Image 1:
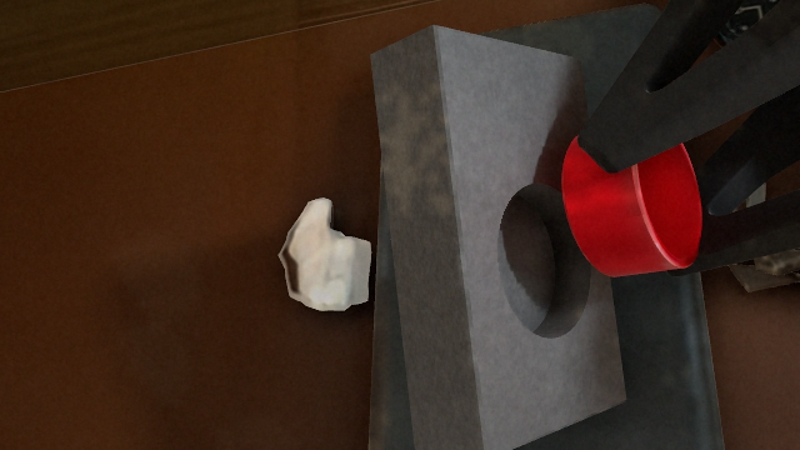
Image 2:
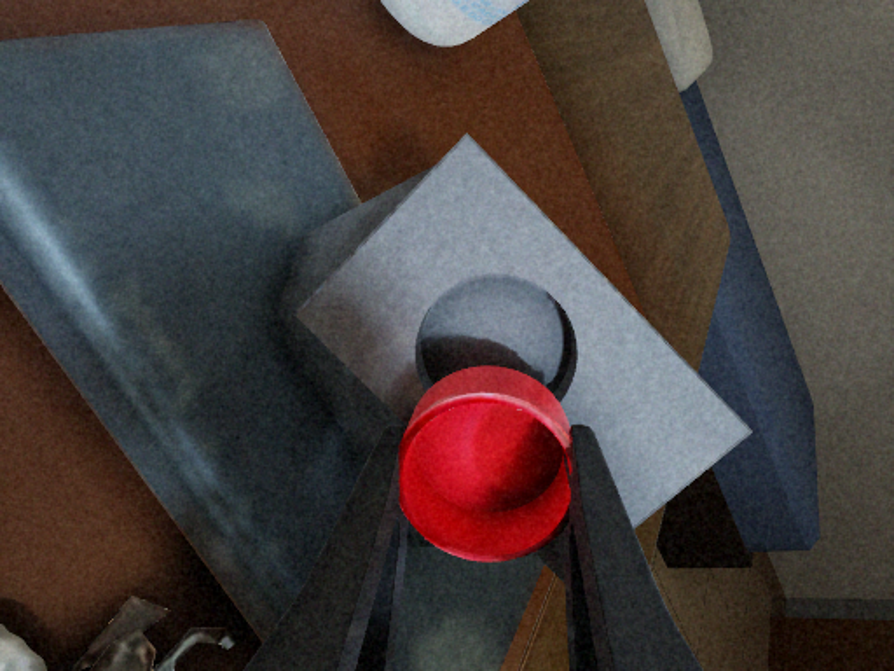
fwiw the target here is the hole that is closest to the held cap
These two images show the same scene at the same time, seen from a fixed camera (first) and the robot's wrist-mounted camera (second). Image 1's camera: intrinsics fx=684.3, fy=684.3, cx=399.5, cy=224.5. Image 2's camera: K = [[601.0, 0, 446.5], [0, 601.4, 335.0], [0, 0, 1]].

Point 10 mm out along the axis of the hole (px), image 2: (495, 366)
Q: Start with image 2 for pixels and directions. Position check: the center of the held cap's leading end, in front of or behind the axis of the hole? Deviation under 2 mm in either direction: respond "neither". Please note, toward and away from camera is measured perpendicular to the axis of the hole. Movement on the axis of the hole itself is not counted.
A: Behind
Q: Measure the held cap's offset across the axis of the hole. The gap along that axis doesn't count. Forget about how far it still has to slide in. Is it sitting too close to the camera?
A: No
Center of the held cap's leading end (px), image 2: (488, 440)
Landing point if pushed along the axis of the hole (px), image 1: (572, 209)
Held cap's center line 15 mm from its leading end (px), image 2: (486, 481)
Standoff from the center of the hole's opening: 6.3 mm
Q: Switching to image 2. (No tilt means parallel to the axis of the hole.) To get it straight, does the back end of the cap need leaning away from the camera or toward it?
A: Toward the camera
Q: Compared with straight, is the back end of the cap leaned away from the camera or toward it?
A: Away from the camera
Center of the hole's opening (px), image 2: (495, 355)
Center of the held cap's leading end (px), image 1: (598, 205)
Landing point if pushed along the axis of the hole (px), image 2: (489, 429)
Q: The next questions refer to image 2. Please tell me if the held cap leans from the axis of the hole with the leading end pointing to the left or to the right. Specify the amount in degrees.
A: 0 deg
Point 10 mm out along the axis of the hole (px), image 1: (590, 255)
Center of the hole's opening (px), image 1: (547, 259)
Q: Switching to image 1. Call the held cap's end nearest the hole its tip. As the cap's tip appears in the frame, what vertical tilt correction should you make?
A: Tip tilted up
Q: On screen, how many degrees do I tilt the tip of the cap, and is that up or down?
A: 3°, up
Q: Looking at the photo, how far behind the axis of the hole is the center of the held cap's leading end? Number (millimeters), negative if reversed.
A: 11.7
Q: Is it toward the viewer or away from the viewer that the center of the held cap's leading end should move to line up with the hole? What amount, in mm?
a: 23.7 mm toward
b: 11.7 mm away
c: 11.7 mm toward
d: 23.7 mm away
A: c
